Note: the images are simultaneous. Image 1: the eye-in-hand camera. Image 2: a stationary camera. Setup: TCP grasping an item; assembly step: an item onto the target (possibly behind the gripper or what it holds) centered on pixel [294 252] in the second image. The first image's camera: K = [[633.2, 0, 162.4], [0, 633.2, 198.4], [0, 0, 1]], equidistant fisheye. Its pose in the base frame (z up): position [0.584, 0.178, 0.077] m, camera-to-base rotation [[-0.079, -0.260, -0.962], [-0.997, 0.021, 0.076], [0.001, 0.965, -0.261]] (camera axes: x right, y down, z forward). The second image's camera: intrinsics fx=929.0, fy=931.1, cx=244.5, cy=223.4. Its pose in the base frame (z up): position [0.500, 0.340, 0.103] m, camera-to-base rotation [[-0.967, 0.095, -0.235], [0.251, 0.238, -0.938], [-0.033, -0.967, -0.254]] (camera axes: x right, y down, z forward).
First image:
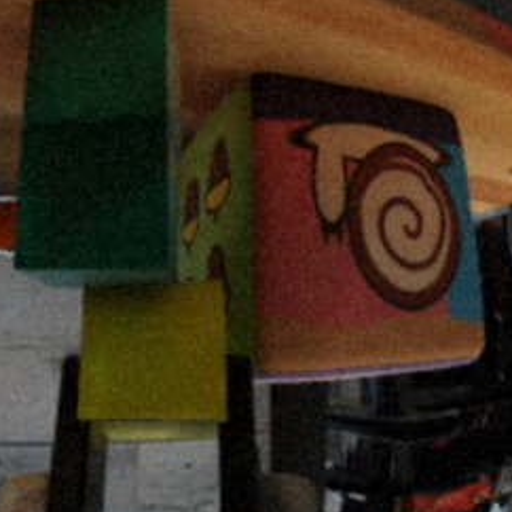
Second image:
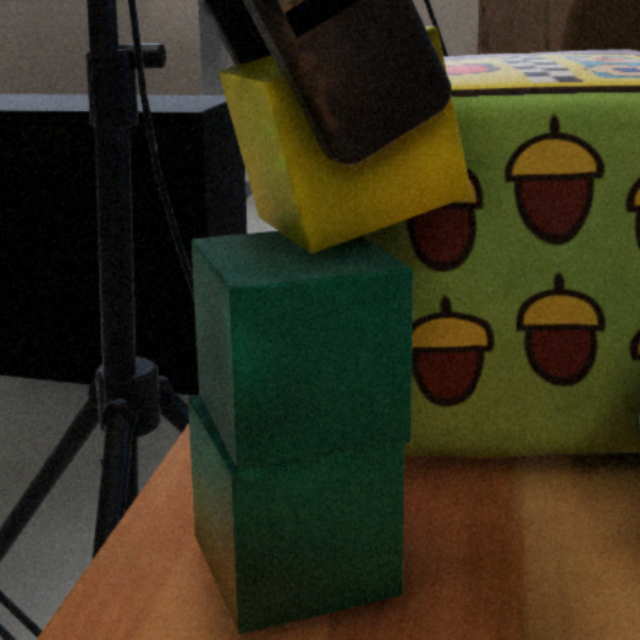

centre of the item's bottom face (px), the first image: [159, 305]
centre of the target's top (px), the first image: [102, 280]
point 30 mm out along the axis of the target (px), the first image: [101, 426]
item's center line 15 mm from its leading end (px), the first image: [159, 370]
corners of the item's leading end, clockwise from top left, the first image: [82, 284], [222, 279], [224, 322], [109, 326]
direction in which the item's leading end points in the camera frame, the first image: [0.00, -0.88, 0.48]
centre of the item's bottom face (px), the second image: [358, 206]
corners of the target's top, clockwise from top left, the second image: [189, 238], [346, 222], [415, 268], [229, 289]
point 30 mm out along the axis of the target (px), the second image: [290, 66]
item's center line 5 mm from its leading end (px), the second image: [352, 180]
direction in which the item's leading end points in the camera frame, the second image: [0.26, 0.92, 0.29]
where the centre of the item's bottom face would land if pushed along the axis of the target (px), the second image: [358, 227]
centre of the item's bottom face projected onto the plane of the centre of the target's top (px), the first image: [159, 289]
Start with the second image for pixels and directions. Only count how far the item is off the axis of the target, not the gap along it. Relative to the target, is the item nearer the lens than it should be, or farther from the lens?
Farther
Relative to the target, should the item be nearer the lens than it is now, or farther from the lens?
Nearer
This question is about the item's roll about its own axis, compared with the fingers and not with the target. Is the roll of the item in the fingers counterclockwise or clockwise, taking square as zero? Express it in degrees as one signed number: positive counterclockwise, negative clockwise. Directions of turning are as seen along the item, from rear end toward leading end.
+2
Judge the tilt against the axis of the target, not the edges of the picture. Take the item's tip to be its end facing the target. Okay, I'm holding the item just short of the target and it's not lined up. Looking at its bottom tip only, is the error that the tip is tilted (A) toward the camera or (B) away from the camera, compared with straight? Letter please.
B
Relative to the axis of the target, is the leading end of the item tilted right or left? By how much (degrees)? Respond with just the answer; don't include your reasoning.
right, 13°
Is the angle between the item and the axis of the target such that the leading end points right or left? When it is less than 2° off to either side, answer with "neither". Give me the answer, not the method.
right
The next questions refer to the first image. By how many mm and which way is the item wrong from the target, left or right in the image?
12 mm right
